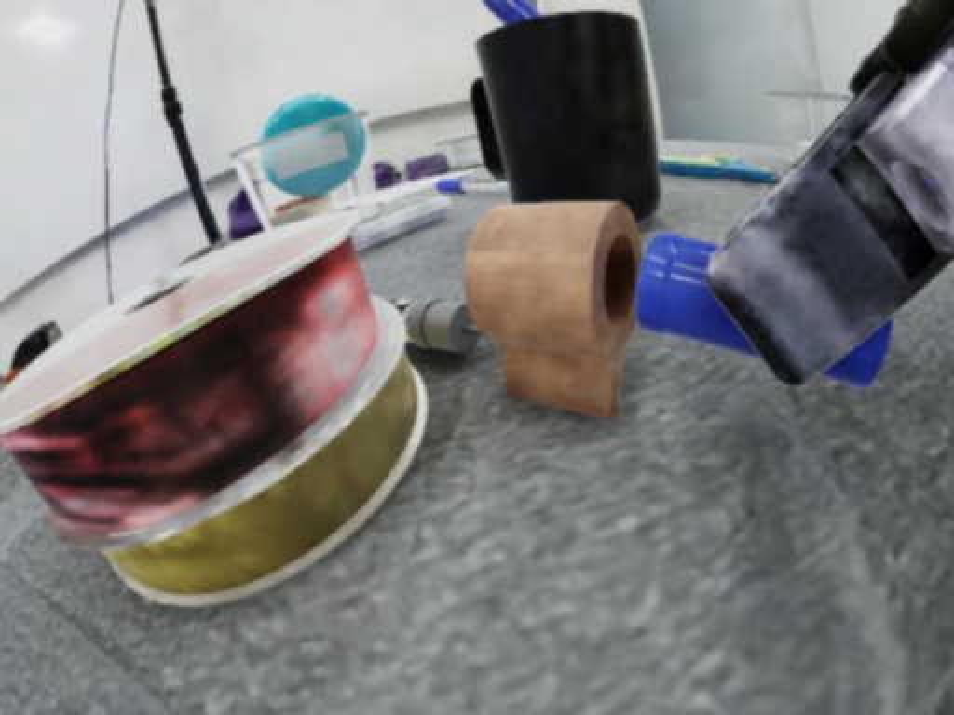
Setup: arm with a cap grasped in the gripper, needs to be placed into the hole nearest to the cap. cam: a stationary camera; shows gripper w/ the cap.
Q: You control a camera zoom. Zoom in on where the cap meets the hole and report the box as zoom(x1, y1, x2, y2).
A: zoom(474, 50, 954, 530)
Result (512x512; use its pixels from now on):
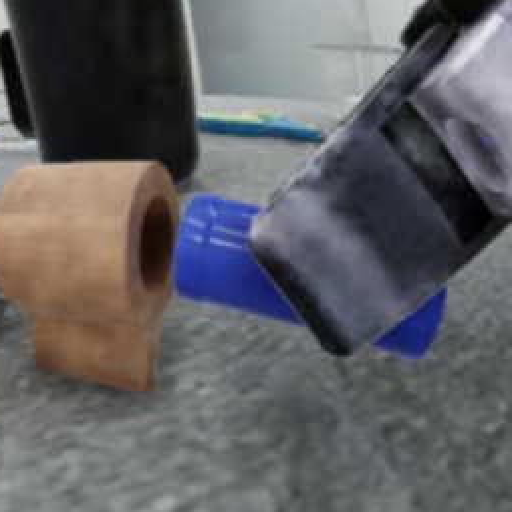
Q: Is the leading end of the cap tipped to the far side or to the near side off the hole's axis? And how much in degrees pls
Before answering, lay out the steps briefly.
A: If it were straight, the cap would be seen about 75° from end-on
It's seen about 76° from end-on
Its back end leans 76 - 75 = 1° to the far side, so its leading end points to the near side
Final answer: 1° to the near side
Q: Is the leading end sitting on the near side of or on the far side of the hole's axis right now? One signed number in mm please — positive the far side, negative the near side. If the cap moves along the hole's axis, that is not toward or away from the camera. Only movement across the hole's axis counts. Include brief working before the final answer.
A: Leading end at [187, 245], hole at [157, 246]
Gap along the axis ≈ 7.1 mm
Pushed straight in, it lands at [147, 241]
Its miss has a component of 10.6 px to the near side
Scale that way ≈ 1.9 px/mm
Offset = 10.6 / 1.9 = 5.6 mm
Final answer: -5.6
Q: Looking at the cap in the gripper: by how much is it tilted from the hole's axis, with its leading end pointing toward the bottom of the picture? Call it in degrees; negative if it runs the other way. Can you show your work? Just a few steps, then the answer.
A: Leading end at [187, 245]
30 mm back along its center line: [369, 291]
If it were straight, that would be at [373, 267]
The difference has a component of 24.4 px toward the bottom of the picture
At about 6.89 px/mm, that's 24.4 / 6.89 = 3.5 mm
Its back end leans asin(3.5 / 30) = 7° that way, so its leading end points toward the top of the picture
Final answer: -7
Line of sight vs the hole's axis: 71°
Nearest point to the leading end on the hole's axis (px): [195, 249]
